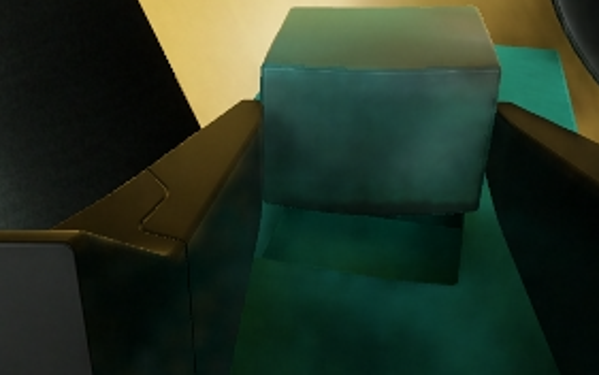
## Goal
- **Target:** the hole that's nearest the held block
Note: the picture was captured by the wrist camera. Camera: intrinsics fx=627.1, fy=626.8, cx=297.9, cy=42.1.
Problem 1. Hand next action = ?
Twist the held block 9 degrees clockwise, as seen from its rear end. Shift the held block 3 mm left and 5 mm to the far side. Then push it straight in.
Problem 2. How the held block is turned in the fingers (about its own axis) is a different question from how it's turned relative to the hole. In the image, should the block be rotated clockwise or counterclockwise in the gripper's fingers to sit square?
counterclockwise
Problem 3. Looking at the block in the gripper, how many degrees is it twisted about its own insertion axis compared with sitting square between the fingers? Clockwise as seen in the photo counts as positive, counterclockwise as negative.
6°
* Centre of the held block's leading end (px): (371, 167)
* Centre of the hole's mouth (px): (356, 209)
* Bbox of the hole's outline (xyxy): [227, 149, 467, 293]
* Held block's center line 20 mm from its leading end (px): (374, 79)
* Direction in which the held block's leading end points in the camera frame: [0.01, 0.92, 0.39]
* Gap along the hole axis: 15 mm
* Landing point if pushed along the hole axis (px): (370, 224)
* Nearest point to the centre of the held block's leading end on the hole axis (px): (357, 153)
